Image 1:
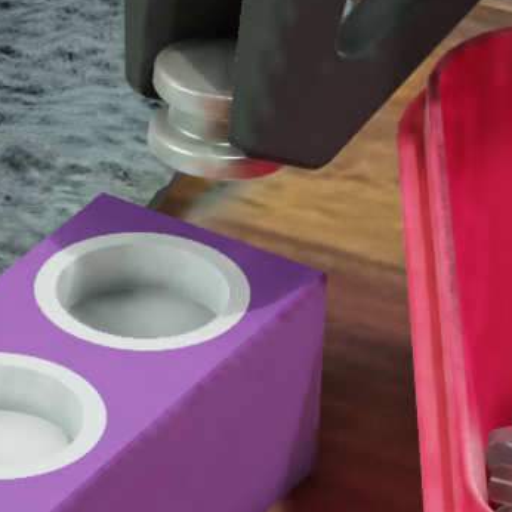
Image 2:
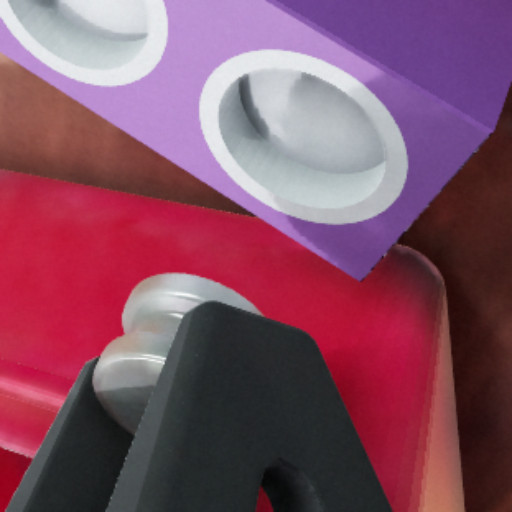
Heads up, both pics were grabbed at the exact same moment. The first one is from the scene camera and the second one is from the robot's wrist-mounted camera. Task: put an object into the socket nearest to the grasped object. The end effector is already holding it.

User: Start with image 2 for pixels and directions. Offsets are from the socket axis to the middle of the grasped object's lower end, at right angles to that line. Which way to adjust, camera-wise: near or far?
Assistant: Near.

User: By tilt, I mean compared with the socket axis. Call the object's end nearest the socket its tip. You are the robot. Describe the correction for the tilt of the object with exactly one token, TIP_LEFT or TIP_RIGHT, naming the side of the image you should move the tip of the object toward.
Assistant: TIP_RIGHT
